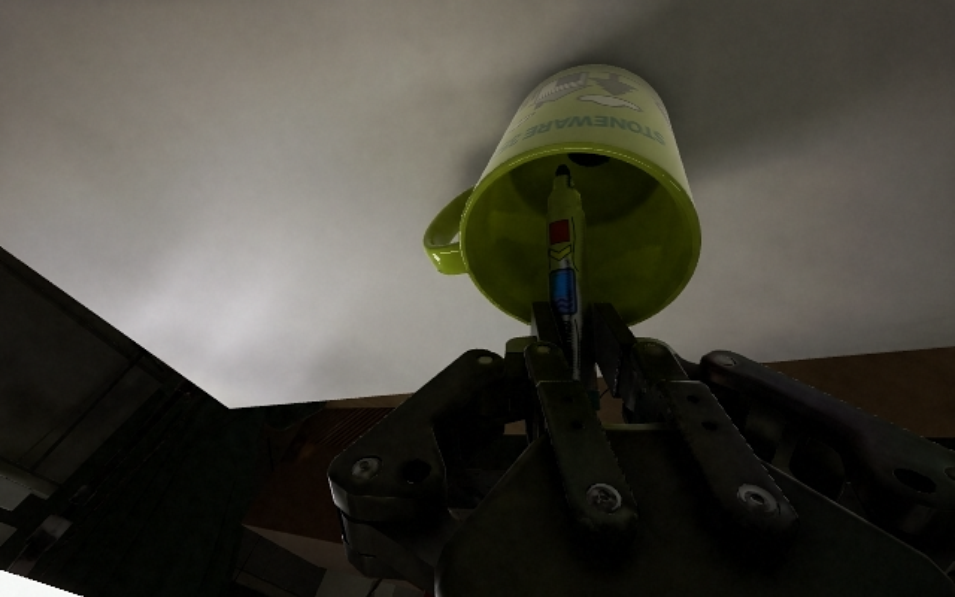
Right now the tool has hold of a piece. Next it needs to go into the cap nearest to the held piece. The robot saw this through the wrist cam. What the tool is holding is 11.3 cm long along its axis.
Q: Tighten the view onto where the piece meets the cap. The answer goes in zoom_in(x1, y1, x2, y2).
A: zoom_in(490, 100, 640, 250)
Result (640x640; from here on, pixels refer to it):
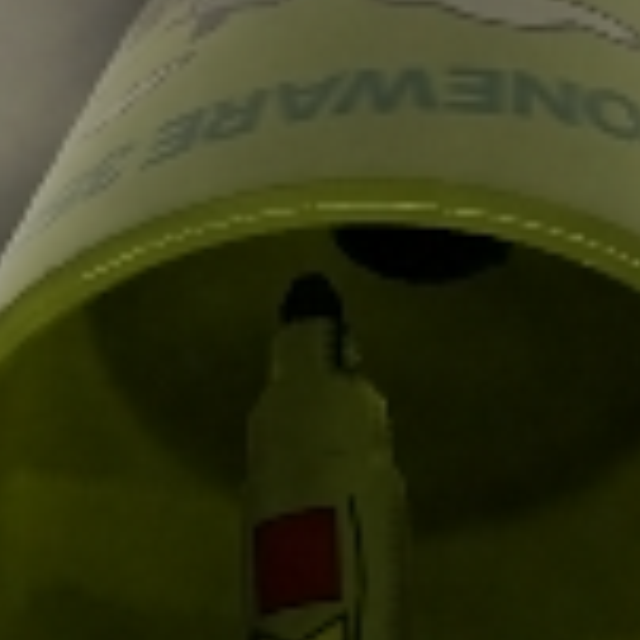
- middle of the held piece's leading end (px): (309, 277)
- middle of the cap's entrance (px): (415, 237)
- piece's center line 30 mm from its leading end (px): (322, 536)
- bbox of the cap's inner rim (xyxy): [343, 194, 489, 277]
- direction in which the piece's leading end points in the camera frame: [0.00, -0.98, 0.22]
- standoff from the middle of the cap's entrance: 4.9 mm
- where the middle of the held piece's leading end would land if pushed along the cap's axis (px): (319, 236)
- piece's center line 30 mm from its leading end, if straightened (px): (244, 532)

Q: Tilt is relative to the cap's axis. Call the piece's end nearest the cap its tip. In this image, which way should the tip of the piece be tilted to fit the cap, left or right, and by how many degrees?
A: Right, 15.4 degrees

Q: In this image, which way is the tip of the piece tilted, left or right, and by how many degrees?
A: Left, 15.4 degrees

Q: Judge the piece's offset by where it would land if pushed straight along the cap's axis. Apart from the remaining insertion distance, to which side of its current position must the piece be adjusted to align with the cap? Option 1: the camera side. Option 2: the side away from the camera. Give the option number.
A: 1

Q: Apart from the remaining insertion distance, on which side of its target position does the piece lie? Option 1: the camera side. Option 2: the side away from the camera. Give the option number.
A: 2
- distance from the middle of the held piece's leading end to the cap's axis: 10.3 mm
